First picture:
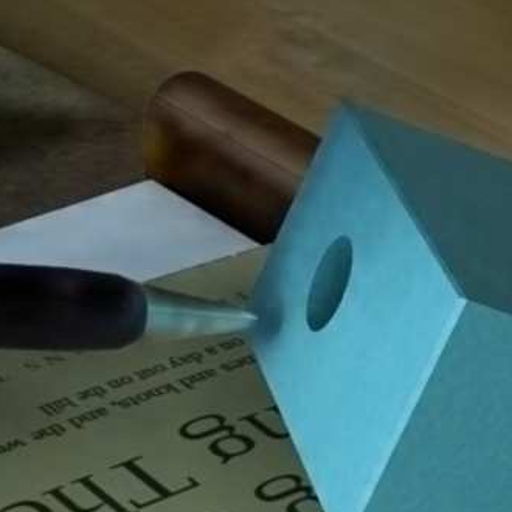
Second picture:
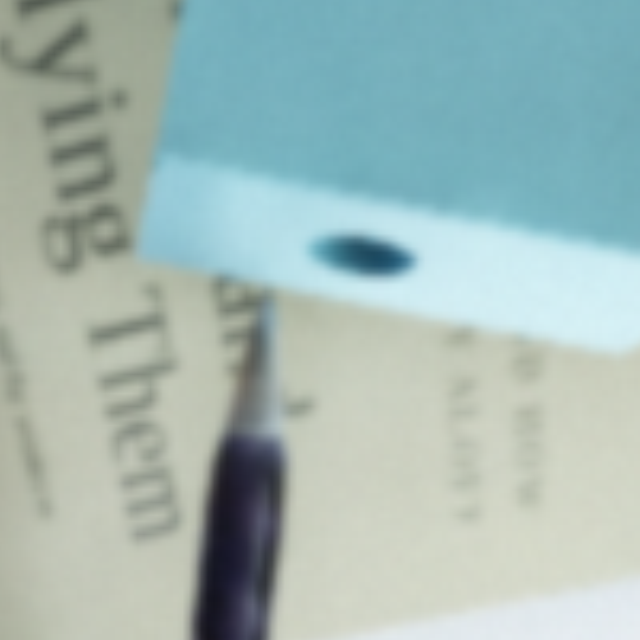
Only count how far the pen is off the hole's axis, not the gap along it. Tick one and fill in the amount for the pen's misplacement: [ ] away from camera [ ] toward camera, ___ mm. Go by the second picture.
Away from camera, 8.4 mm
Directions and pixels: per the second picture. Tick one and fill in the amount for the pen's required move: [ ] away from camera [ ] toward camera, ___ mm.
Toward camera, 8.4 mm
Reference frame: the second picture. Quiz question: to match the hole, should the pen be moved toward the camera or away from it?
Toward it
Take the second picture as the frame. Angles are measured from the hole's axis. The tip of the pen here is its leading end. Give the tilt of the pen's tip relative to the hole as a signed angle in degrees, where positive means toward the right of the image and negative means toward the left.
-5°
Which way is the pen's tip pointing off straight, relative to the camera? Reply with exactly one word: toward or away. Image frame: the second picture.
toward
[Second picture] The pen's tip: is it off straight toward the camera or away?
Toward, by 14°.
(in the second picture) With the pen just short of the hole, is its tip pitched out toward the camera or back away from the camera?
Out toward the camera
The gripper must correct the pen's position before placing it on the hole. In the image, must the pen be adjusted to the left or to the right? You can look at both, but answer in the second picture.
To the right
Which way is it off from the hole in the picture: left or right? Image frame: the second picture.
Left
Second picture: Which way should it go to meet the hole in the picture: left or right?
Right
